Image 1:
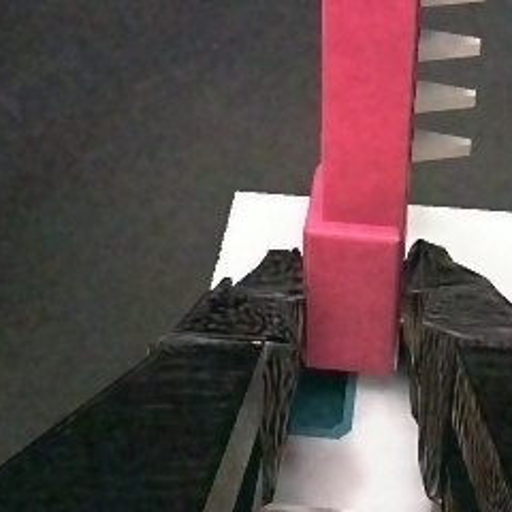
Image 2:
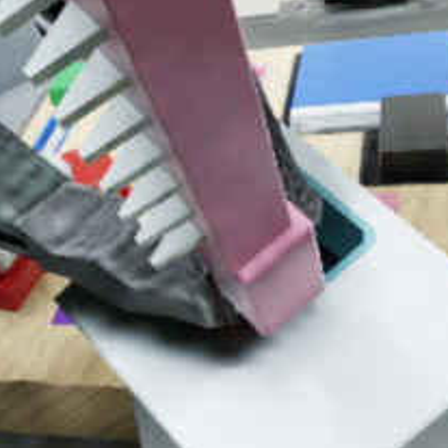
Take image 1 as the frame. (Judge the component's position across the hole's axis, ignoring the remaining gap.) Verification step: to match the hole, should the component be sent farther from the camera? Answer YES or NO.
NO
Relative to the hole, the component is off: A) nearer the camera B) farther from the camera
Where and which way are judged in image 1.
B
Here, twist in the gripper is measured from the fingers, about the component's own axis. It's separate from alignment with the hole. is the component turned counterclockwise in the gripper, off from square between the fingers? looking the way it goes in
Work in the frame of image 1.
no
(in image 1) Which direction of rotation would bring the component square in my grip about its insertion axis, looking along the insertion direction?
Counterclockwise
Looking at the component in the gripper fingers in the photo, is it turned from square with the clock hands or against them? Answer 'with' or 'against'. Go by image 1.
with
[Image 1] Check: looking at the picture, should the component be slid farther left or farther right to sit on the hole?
Farther left
